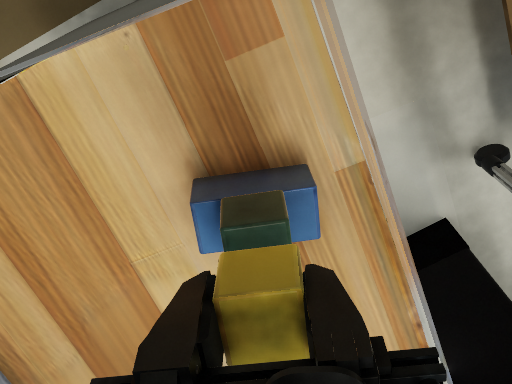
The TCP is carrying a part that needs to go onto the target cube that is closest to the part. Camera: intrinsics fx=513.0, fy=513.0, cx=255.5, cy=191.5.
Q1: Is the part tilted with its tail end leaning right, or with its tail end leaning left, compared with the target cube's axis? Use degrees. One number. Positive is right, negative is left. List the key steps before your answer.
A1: Leading end at (264, 280)
20 mm back along its center line: (263, 313)
If it were straight, that would be at (267, 314)
The difference has a component of 3.9 px left
At about 2.89 px/mm, that's 3.9 / 2.89 = 1.3 mm
Its tail end leans asin(1.3 / 20) = 4° that way, so its leading end points right
Answer: -4

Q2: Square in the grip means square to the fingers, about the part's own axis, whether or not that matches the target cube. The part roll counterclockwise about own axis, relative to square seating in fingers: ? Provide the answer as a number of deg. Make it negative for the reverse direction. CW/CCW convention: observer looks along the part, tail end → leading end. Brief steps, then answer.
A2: Across its leading end, its midline runs from (225, 285) to (303, 276)
Square in the fingers, that would run from (225, 284) to (303, 276)
So it's rolled about 1° counterclockwise
Answer: 1

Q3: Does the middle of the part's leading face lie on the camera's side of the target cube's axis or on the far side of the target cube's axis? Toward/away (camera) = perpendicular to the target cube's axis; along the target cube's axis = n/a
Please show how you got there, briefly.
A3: Leading end at (264, 280), target cube at (258, 255)
Gap along the axis ≈ 23.7 mm
Pushed straight on, it lands at (260, 247)
Its miss has a component of 6.9 px towards the camera
Scale that way ≈ 2.01 px/mm
Offset = 6.9 / 2.01 = 3.4 mm
Answer: camera's side

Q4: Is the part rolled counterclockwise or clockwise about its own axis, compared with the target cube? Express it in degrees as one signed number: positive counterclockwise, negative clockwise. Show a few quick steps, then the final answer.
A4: Across its leading end, its midline runs from (225, 285) to (303, 276)
Matched to the target cube, that would run from (225, 284) to (303, 276)
So it's rolled about 1° counterclockwise
Answer: 1
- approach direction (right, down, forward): [-0.05, -0.43, 0.90]
